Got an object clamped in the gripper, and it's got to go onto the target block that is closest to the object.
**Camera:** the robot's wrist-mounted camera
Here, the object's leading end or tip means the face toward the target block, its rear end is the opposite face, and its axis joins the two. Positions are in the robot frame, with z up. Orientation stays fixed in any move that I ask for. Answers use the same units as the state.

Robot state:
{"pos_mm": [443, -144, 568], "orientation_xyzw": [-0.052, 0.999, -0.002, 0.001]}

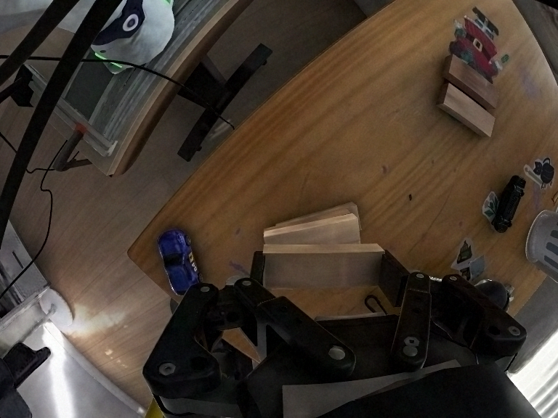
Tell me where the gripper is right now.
[443, -144, 568]
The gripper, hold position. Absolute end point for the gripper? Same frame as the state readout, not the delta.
[443, -144, 568]
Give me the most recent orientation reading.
[-0.052, 0.999, -0.002, 0.001]
